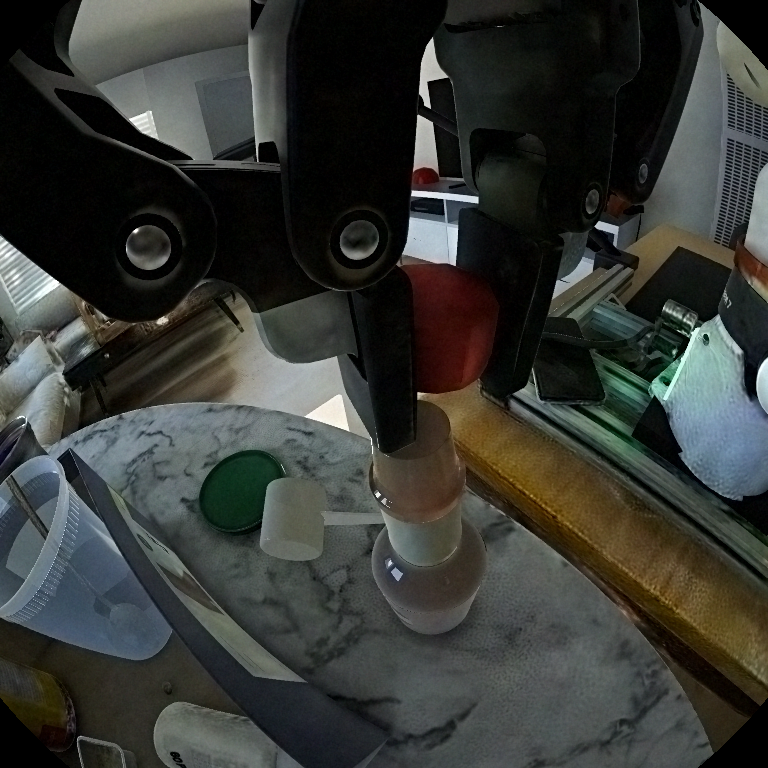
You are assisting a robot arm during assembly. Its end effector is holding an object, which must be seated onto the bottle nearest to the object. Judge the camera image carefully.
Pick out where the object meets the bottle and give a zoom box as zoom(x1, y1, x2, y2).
zoom(270, 260, 590, 580)
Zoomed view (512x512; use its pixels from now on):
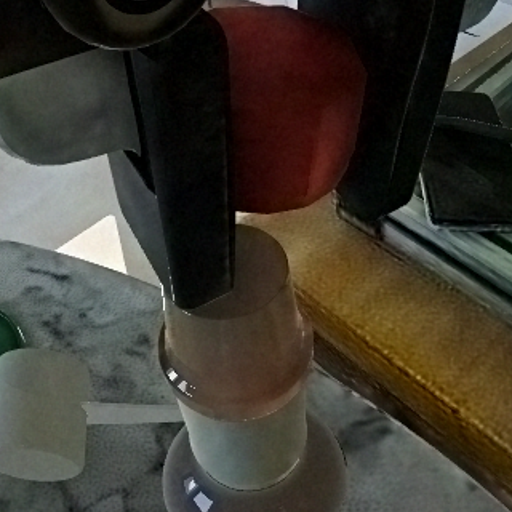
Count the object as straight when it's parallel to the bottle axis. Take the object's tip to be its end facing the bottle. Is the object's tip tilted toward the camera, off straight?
No.
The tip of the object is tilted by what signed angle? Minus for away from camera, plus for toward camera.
-5.2°
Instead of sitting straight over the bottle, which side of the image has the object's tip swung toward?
Left
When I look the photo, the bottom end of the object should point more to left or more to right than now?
right
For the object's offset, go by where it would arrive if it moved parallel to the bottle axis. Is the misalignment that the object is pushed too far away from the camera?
Yes
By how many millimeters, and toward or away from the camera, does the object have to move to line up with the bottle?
7.3 mm toward the camera.
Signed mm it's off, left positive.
-6.3 mm
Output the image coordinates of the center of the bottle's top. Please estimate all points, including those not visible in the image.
(223,267)
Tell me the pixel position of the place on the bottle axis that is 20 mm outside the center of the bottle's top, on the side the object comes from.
(207,152)
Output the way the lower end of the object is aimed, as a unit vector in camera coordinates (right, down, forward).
[0.07, 0.69, 0.72]
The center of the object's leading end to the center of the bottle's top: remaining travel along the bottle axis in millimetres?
15.0 mm
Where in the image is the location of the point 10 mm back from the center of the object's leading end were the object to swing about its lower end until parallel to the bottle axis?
(251,78)
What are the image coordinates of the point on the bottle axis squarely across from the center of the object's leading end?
(211,185)
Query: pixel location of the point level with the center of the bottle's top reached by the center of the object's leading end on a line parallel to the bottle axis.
(263,226)
